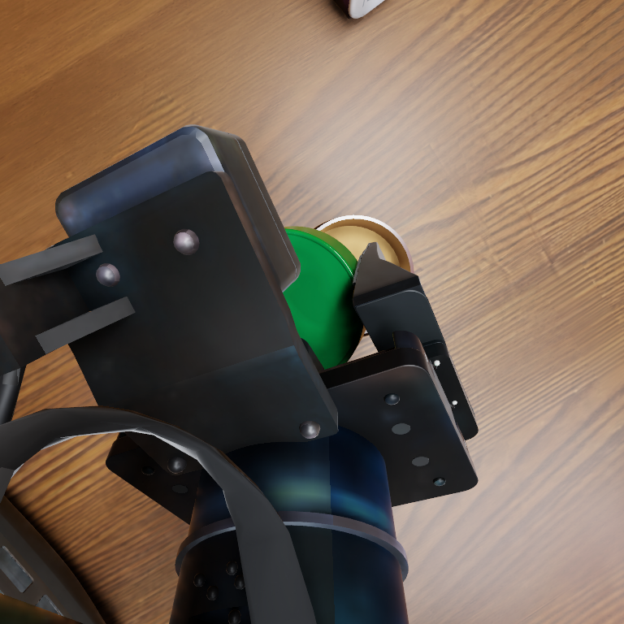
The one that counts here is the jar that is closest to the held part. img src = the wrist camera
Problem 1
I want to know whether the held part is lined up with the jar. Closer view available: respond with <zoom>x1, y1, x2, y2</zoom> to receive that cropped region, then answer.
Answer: <zoom>120, 140, 490, 510</zoom>
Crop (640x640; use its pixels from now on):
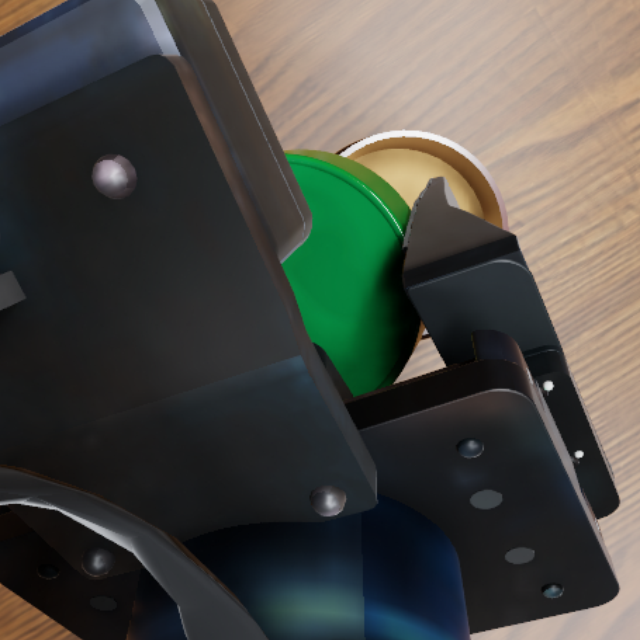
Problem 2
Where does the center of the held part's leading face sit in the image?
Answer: [303, 281]
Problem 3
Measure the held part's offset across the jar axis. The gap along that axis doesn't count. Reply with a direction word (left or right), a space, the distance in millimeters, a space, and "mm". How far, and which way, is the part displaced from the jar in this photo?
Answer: left 29.6 mm
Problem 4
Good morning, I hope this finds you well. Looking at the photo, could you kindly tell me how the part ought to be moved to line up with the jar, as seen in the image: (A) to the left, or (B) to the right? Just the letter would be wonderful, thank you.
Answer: B
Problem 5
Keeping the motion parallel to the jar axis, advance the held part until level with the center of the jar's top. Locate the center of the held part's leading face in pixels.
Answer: [303, 281]
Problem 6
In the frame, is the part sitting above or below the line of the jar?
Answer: Below
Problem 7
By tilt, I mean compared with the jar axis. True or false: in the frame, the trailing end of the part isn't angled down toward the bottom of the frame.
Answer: False
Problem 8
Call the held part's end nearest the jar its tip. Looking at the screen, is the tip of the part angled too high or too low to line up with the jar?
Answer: Too high
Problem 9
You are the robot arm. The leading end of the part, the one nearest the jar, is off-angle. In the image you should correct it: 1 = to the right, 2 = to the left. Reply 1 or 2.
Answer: 2
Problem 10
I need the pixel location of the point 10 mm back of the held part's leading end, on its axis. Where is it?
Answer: [292, 288]
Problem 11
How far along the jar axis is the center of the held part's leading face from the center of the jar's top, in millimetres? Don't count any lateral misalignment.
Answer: Hard to tell from nearly end-on: about 12 to 35 mm. A side view would help.
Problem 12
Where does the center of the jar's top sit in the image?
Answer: [406, 233]
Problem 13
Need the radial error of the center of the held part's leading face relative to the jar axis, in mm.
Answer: 32.7 mm
